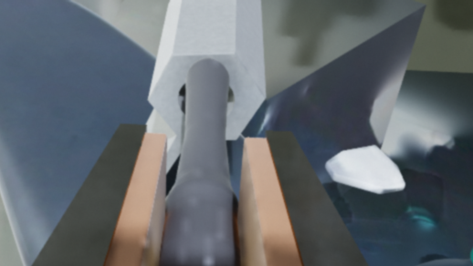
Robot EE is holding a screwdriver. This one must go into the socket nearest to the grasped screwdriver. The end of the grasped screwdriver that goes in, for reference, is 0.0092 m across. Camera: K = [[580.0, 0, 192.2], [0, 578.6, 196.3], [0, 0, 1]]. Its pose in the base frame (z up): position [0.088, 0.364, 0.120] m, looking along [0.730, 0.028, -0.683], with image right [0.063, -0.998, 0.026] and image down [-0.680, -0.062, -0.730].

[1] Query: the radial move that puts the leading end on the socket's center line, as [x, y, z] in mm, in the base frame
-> [0.0, 0.1, -8.9]
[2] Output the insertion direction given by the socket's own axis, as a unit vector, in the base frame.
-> [1.00, 0.00, 0.00]
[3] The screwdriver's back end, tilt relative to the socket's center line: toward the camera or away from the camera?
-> toward
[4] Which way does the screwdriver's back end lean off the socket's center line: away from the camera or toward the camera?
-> toward
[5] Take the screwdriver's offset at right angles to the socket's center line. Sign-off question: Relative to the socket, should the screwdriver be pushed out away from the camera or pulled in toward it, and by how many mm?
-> Out away from the camera, 9 mm
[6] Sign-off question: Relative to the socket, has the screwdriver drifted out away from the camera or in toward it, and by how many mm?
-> In toward the camera, 9 mm
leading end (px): (208, 70)
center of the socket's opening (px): (206, 100)
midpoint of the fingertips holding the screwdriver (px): (203, 182)
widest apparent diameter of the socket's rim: 57 px
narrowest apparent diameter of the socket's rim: 48 px
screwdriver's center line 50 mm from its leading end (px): (201, 220)
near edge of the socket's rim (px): (208, 75)
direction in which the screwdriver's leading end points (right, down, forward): [0.04, -0.62, 0.78]
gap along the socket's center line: 2 mm
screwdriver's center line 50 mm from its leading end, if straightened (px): (194, 237)
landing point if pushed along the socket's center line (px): (208, 66)
